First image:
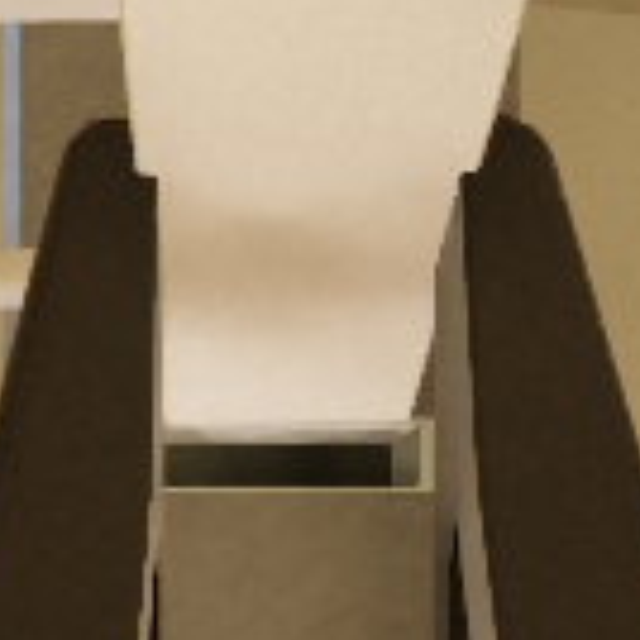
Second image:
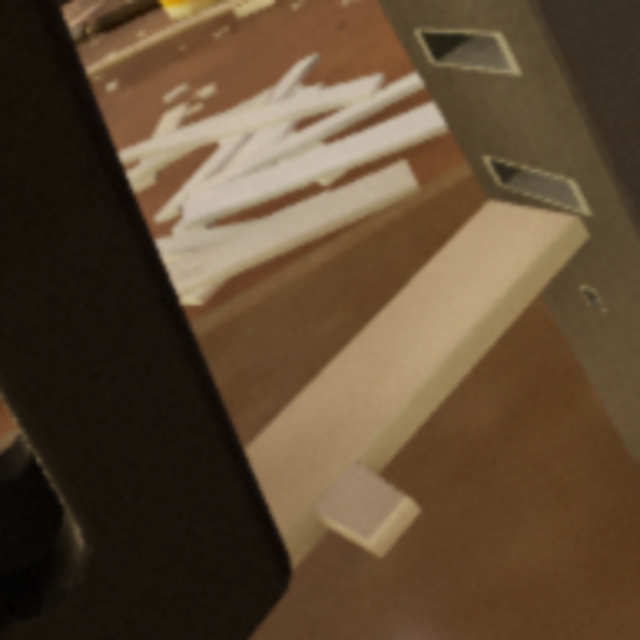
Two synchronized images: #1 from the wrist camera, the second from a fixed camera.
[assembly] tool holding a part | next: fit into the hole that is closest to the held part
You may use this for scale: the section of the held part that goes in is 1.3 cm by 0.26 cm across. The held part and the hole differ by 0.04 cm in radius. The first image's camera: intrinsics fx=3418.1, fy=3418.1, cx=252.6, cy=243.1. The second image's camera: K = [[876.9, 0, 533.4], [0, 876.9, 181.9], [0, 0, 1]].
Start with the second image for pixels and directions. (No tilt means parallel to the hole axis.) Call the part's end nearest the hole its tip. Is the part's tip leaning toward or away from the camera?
It's leaning away from the camera.

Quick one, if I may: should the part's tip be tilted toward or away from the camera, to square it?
Toward

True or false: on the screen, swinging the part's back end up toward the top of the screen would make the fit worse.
False

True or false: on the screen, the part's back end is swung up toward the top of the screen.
False

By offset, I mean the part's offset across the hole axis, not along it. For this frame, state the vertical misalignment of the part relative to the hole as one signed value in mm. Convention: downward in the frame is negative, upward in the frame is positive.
-2.6 mm

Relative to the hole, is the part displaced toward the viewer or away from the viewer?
Away from the viewer
